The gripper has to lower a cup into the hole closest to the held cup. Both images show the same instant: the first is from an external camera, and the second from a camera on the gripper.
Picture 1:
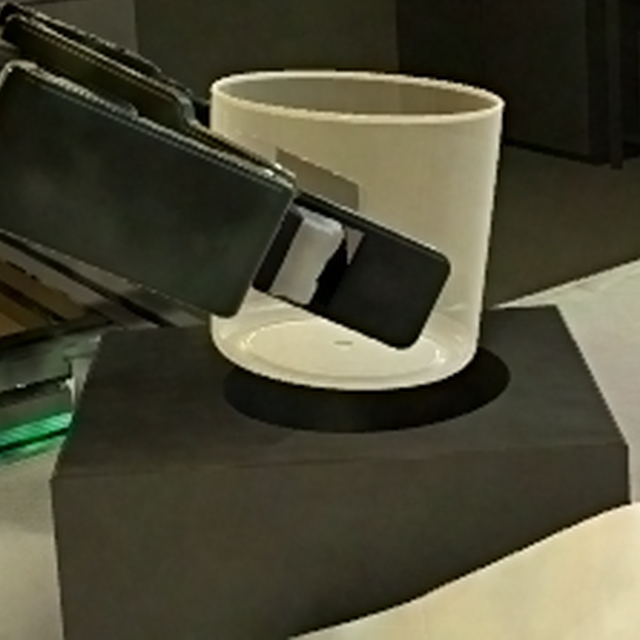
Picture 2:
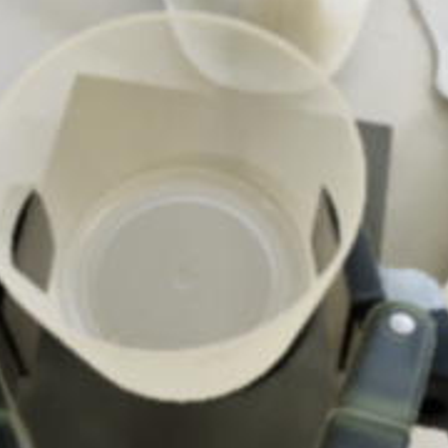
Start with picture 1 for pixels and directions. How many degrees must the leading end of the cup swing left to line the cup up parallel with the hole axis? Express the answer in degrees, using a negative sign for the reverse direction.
-6

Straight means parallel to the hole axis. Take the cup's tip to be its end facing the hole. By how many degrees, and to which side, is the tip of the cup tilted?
6° to the left

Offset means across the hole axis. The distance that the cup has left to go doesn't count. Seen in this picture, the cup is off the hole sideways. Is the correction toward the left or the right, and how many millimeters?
Toward the right, 4.7 mm

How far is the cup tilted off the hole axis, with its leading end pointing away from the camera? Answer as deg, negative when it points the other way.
-2

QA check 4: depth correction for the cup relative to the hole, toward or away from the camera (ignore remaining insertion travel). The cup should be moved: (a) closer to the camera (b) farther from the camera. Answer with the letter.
a

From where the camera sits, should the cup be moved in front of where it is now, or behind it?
in front
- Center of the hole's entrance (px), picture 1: (365, 378)
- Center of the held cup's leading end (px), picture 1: (342, 351)
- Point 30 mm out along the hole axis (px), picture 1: (358, 250)
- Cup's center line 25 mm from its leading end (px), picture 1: (348, 244)
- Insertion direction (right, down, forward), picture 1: [0.06, 0.98, 0.16]
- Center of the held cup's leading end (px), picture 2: (183, 281)
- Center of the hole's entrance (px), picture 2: (197, 270)
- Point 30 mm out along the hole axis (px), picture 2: (194, 236)
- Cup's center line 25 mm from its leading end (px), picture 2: (177, 242)
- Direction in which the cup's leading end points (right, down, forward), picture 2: [0.03, 0.51, 0.86]
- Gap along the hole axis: 5.7 mm
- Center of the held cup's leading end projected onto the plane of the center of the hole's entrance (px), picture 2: (184, 286)
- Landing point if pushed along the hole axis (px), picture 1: (344, 375)
